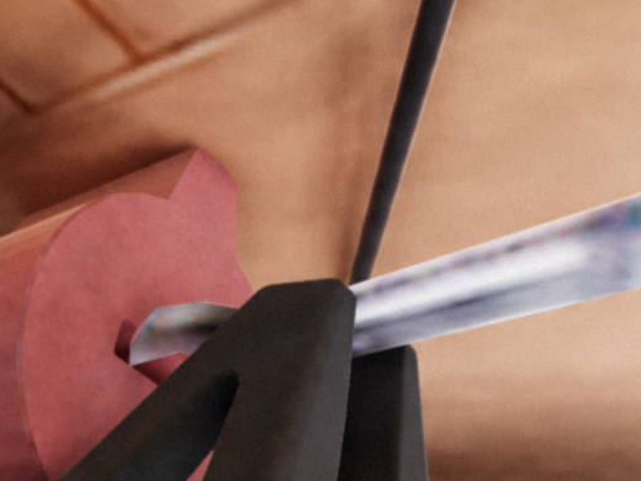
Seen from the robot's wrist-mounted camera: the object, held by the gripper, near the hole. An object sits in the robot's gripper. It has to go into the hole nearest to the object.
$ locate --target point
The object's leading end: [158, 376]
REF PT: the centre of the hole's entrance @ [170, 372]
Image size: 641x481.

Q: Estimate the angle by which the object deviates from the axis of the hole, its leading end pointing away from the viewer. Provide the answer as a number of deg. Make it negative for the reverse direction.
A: 8
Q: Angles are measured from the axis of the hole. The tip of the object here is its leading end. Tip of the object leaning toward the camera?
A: No
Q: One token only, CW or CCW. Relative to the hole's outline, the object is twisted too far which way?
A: CW
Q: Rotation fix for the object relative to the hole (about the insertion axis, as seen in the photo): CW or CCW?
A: CCW
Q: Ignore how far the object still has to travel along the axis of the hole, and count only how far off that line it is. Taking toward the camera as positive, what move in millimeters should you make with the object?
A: -5.3 mm
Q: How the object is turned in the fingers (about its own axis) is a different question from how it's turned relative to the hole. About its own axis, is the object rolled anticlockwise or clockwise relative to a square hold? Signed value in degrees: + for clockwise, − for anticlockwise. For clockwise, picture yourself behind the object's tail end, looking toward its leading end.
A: 1
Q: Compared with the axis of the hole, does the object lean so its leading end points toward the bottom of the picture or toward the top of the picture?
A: Down
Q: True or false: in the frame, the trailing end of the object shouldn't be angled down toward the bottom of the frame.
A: False
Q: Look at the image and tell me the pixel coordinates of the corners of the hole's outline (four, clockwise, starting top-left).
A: [123, 316], [222, 389], [215, 425], [112, 353]
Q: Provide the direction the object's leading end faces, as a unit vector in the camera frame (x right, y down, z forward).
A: [-0.62, 0.34, 0.70]
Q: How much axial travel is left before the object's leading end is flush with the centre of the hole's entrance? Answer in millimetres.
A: 2.1 mm
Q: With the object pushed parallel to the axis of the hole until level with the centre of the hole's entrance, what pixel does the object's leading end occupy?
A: [148, 378]
